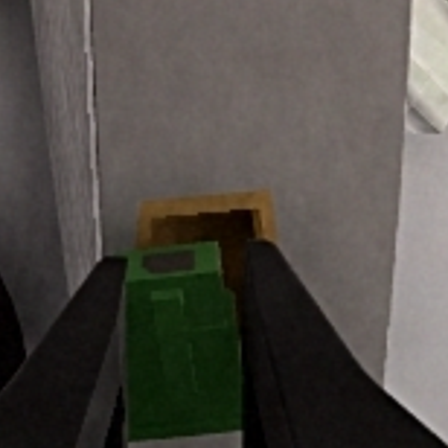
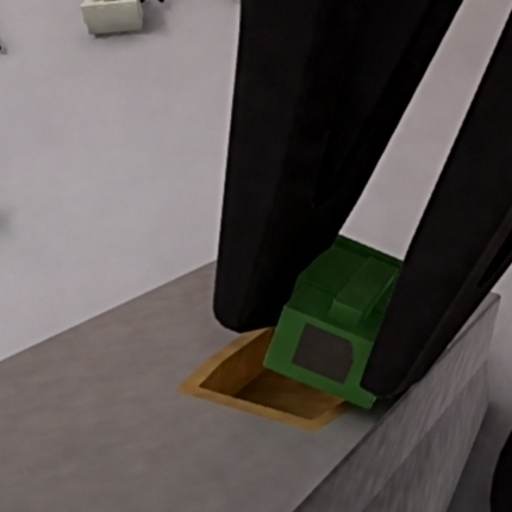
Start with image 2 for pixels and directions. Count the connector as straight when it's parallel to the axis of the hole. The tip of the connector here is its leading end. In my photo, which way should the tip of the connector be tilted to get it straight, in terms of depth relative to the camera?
Toward the camera

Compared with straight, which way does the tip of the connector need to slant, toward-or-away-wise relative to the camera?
Toward the camera

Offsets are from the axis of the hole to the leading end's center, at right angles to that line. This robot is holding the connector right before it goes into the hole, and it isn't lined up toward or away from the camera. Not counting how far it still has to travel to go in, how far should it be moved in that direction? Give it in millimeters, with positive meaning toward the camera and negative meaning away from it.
+1 mm

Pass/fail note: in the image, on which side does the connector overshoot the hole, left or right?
Right

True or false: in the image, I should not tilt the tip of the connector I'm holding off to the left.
True

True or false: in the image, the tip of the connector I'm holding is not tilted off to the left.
False

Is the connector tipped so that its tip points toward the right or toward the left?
Its tip points toward the left.

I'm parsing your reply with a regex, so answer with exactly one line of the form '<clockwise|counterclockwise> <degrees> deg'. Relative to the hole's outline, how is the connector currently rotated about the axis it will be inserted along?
counterclockwise 7 deg

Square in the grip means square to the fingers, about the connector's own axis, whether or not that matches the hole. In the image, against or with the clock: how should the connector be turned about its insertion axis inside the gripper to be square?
with the clock
